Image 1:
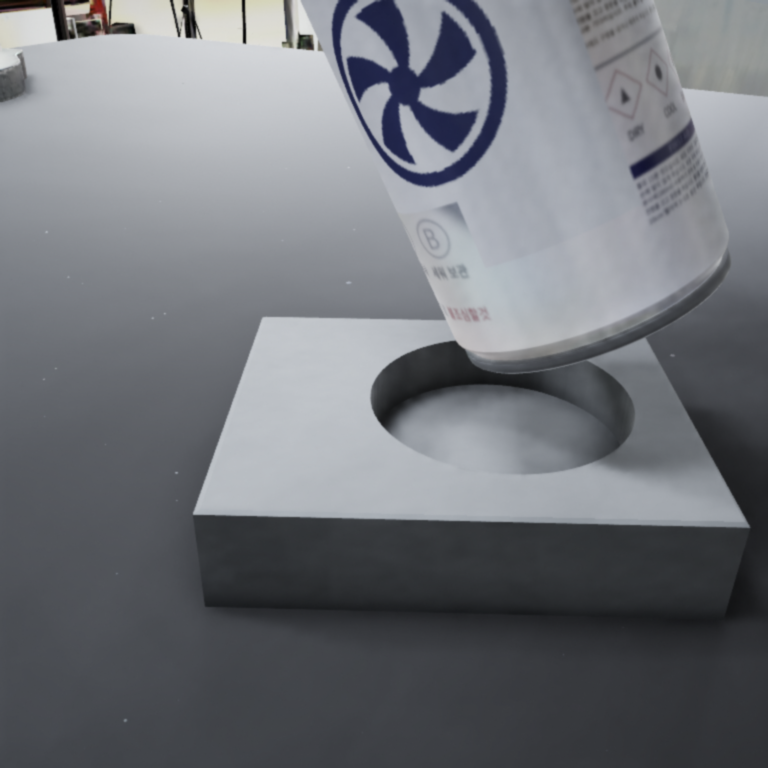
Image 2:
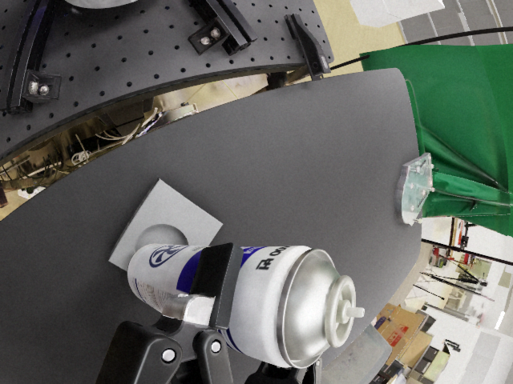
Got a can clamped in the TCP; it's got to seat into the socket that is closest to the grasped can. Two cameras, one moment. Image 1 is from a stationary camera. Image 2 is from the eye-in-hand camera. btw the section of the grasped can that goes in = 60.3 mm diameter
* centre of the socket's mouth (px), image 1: (500, 397)
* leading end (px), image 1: (592, 305)
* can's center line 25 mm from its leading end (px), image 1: (551, 200)
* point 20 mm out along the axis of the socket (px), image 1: (507, 320)
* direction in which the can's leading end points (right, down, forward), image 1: [0.42, 0.85, 0.31]
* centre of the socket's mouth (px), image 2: (162, 251)
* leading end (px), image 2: (154, 273)
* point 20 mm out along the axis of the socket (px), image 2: (164, 258)
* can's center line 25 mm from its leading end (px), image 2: (165, 277)
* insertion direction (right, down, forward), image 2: [-0.48, -0.13, 0.87]
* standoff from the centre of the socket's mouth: 25 mm
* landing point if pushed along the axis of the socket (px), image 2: (152, 263)
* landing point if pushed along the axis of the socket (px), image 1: (578, 403)
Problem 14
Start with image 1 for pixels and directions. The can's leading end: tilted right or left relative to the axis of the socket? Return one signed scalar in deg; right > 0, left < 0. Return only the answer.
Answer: 27
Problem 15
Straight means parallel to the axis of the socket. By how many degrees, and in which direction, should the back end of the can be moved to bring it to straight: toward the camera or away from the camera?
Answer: 3°, toward the camera
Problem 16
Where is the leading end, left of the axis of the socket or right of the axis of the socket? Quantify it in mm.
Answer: 18 mm right
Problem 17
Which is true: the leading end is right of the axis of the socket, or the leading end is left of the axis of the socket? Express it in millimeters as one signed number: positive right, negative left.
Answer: 18
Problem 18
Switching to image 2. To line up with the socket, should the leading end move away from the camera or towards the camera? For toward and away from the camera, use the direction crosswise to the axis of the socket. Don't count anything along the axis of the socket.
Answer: towards
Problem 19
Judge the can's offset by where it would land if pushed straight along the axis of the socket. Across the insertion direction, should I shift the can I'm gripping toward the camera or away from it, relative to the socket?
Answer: I should shift it toward the camera.
